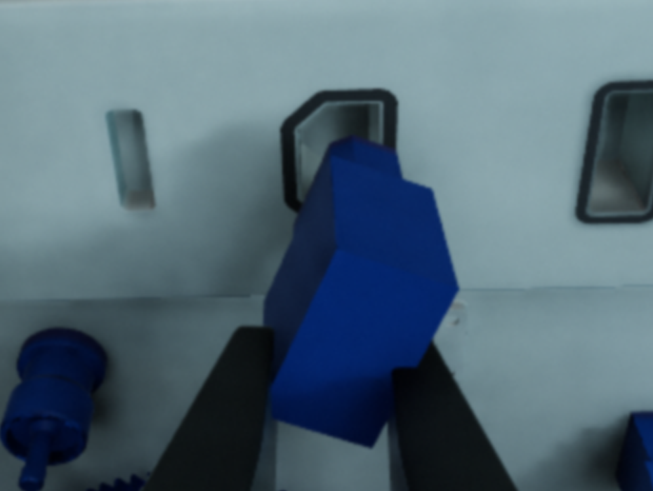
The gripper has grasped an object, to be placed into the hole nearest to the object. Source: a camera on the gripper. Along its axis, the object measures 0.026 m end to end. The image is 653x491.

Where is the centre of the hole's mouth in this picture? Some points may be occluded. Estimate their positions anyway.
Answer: [339, 164]

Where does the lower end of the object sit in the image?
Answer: [341, 194]

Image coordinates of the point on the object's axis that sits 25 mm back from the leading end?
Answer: [354, 344]

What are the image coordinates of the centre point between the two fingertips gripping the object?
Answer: [343, 342]

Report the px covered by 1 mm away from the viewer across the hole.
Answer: 6.0

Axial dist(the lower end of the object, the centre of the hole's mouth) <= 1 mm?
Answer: No

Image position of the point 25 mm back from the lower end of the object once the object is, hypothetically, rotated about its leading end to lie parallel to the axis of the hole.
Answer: [356, 371]

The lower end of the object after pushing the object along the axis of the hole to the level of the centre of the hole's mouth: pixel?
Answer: [338, 165]

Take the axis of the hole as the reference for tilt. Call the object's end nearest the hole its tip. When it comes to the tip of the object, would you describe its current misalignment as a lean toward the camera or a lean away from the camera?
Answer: Away
